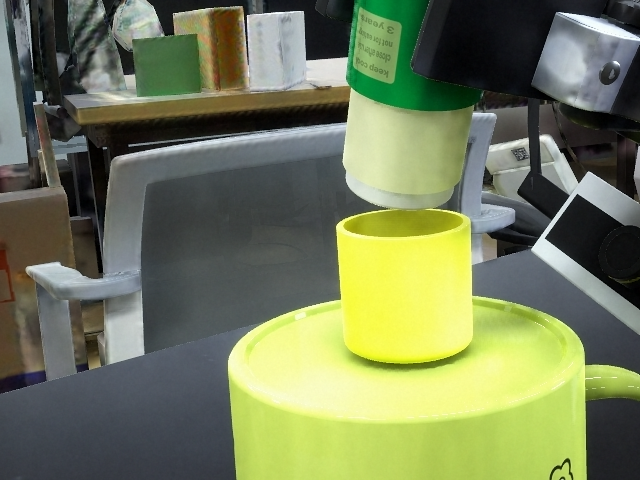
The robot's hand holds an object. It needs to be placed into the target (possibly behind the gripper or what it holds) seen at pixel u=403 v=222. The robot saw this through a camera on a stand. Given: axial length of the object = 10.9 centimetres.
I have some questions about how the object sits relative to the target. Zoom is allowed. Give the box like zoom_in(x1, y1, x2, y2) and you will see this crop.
zoom_in(210, 0, 580, 370)
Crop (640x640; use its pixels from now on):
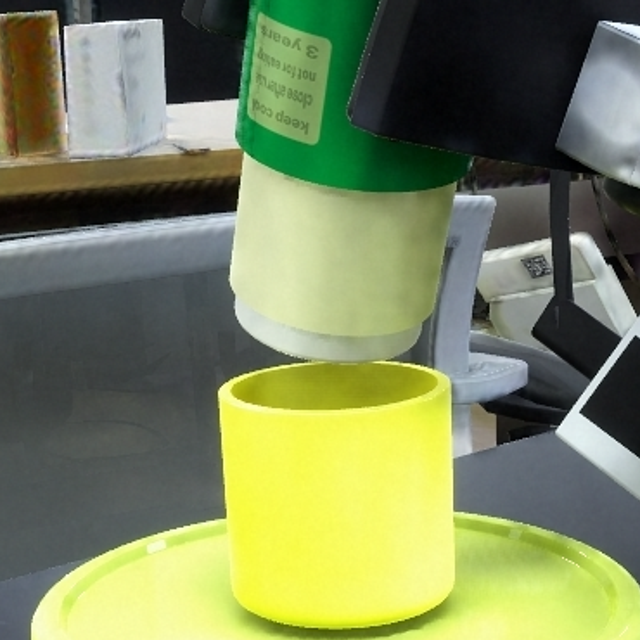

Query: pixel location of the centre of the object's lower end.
[326, 321]

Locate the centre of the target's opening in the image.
[334, 385]

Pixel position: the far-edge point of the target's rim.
[333, 363]

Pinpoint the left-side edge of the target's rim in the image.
[230, 389]

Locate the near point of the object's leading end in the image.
[323, 365]

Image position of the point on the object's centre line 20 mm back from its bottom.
[347, 181]

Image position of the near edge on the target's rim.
[335, 410]

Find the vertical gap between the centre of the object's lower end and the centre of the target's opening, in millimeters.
8.7

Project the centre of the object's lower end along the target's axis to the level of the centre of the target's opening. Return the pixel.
[329, 385]

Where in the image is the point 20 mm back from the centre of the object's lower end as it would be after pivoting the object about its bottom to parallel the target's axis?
[320, 170]

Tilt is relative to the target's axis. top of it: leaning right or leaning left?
right

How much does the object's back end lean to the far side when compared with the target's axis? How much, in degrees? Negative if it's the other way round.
-16

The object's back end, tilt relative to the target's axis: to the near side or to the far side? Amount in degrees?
16° to the near side
